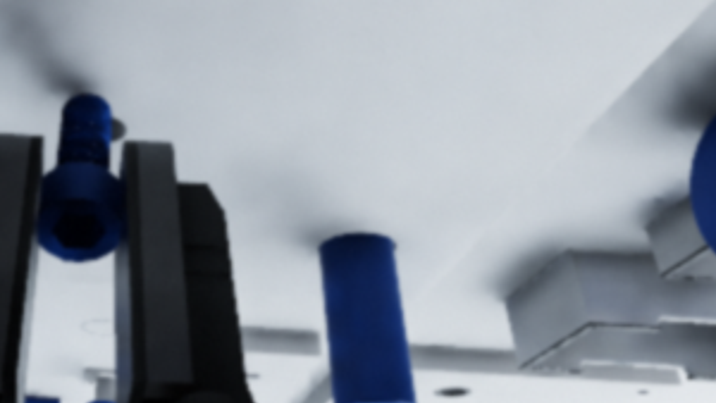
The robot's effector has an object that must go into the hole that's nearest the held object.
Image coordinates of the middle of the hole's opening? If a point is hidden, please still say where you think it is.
(100, 129)
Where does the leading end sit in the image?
(86, 112)
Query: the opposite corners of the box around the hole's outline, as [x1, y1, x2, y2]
[76, 116, 125, 143]
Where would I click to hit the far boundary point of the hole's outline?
(99, 142)
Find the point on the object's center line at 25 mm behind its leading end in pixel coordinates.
(79, 217)
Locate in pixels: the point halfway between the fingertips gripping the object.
(78, 215)
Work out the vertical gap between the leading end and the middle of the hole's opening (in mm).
2.9 mm
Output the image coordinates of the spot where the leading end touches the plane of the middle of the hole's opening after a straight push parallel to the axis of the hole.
(88, 98)
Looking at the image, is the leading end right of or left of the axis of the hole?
Left
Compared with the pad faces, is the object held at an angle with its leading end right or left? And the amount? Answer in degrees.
Right, 1.6 deg
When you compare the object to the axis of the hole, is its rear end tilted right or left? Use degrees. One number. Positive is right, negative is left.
0.6
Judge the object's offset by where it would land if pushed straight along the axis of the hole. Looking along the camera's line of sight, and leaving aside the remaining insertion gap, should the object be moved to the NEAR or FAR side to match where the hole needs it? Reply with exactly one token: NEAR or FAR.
FAR
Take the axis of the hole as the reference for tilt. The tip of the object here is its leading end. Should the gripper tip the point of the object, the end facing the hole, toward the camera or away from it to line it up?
Toward the camera
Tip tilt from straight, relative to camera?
19.7° away from the camera.
